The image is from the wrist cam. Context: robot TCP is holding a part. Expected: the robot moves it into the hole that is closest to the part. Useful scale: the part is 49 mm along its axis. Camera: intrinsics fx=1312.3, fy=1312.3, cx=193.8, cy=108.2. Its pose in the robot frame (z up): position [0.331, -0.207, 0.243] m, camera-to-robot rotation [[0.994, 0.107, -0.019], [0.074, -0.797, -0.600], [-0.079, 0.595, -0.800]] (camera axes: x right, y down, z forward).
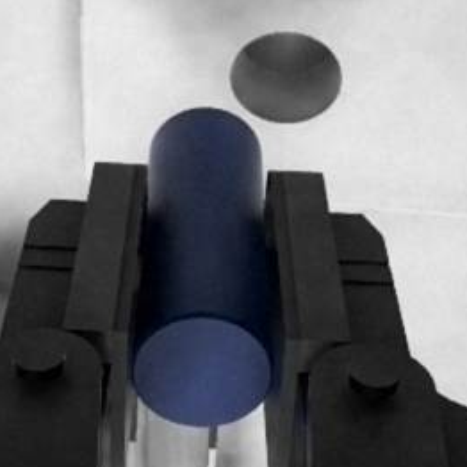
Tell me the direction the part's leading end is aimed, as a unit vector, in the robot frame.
[-0.05, -0.16, -0.99]
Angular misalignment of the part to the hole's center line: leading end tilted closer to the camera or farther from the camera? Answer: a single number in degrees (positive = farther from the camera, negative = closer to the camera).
9.3
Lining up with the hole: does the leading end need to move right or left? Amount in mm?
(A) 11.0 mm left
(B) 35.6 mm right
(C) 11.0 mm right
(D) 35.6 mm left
C
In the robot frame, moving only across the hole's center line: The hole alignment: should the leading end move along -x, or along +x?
+x
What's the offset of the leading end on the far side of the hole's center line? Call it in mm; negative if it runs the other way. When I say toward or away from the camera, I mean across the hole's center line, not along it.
2.9
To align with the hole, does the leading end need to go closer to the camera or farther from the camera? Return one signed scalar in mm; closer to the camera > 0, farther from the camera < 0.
2.9
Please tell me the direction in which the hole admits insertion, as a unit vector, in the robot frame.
[0.00, 0.00, -1.00]
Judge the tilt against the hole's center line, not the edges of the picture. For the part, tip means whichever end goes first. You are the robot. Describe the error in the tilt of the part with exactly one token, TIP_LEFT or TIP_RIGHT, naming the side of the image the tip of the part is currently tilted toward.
TIP_LEFT
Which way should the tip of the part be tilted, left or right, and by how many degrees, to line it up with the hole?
Right, 3.3 degrees
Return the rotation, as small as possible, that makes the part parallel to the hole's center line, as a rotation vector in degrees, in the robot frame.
[9, -3, 0]
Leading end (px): [205, 155]
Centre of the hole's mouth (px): [286, 78]
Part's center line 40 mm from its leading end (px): [202, 324]
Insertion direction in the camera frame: [0.08, -0.59, 0.80]
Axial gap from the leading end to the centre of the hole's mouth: 16.4 mm
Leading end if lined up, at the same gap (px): [283, 145]
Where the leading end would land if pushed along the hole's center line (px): [213, 89]
